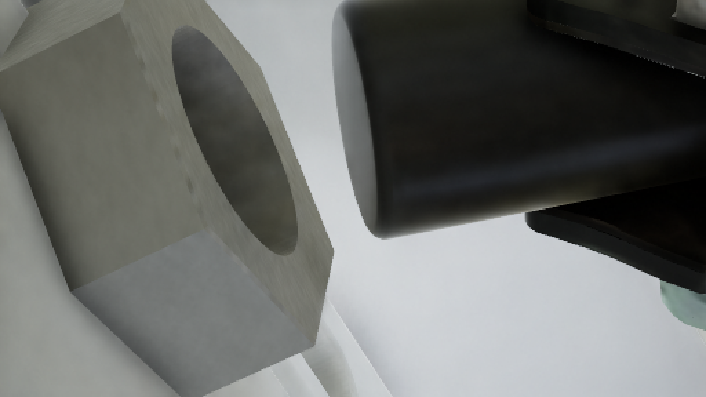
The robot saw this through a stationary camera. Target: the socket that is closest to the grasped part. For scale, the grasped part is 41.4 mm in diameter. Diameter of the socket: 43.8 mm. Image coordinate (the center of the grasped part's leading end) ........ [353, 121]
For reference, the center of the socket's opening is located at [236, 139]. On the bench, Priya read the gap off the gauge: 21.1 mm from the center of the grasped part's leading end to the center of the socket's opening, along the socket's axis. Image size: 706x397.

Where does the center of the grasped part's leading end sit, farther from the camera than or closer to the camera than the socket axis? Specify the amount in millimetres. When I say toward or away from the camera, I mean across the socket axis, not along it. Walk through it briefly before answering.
Leading end at [353, 121], socket at [236, 139]
Gap along the axis ≈ 21.1 mm
Pushed straight in, it lands at [244, 172]
Its miss has a component of 7.0 px closer to the camera
Scale that way ≈ 1.61 px/mm
Offset = 7.0 / 1.61 = 4.3 mm
So: 4.3 mm closer

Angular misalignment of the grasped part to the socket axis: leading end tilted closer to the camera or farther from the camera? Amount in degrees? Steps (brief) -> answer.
If it were straight, the grasped part would be seen about 77° from end-on
It's seen about 98° from end-on
Its rear end leans 98 - 77 = 21° farther from the camera, so its leading end points closer to the camera
So: 21° closer

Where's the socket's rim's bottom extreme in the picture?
[291, 254]

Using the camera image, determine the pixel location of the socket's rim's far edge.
[266, 126]

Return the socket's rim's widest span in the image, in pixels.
254

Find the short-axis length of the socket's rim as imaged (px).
70

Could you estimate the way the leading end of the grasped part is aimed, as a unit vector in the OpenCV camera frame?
[-0.98, 0.16, -0.13]
